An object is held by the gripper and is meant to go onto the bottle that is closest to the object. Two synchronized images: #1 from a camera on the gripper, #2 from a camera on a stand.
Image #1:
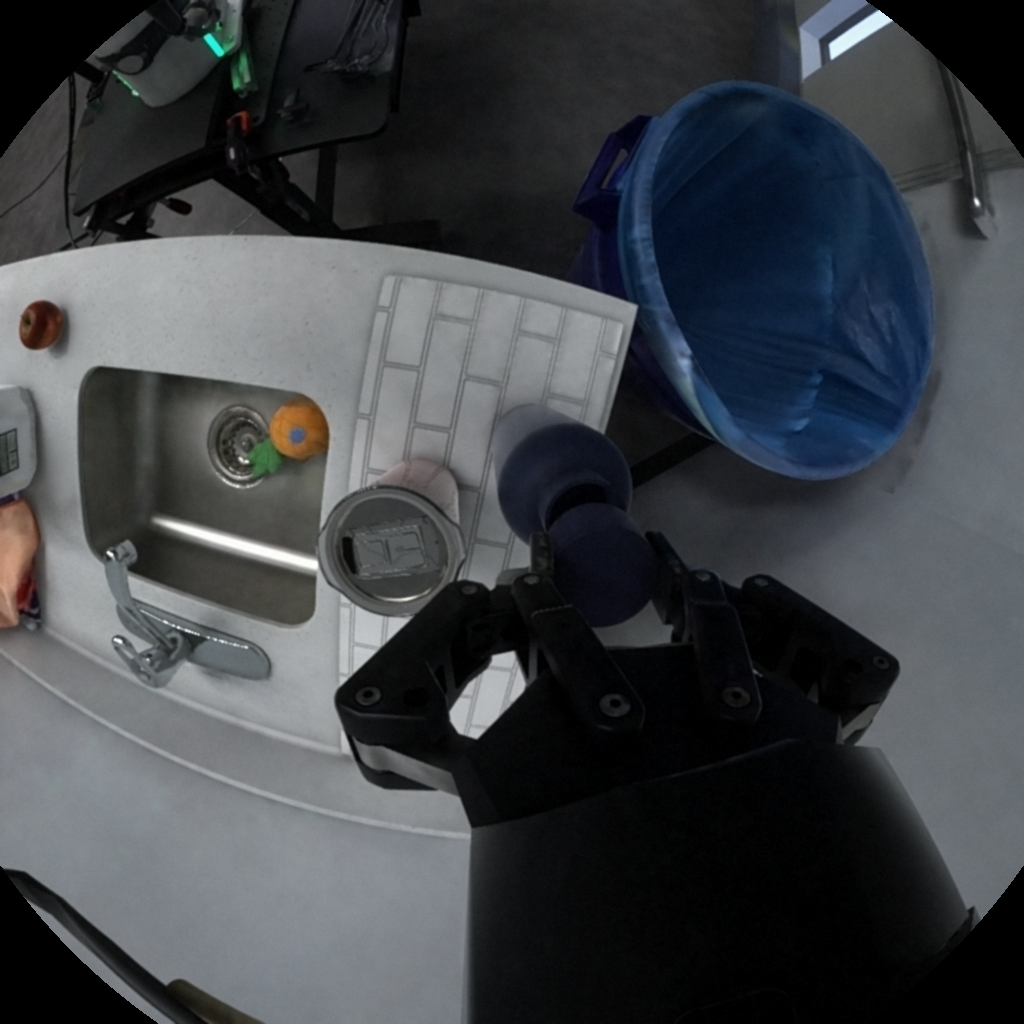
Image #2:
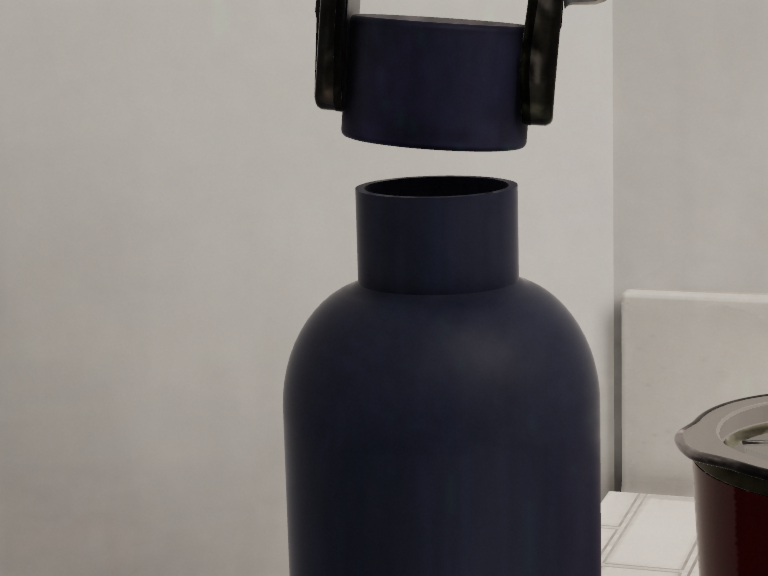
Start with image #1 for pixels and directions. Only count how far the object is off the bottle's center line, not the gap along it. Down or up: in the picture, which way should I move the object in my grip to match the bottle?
up
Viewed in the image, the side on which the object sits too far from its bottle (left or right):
Right
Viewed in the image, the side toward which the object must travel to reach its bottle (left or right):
Left
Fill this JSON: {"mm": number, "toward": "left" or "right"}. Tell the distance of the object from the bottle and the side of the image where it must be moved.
{"mm": 1.3, "toward": "left"}
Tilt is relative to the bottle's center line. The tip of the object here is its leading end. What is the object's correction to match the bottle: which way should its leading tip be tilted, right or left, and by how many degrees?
Left, 5 degrees
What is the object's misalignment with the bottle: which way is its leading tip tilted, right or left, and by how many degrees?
Right, 5 degrees
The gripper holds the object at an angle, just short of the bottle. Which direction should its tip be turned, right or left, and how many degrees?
Left, 5 degrees
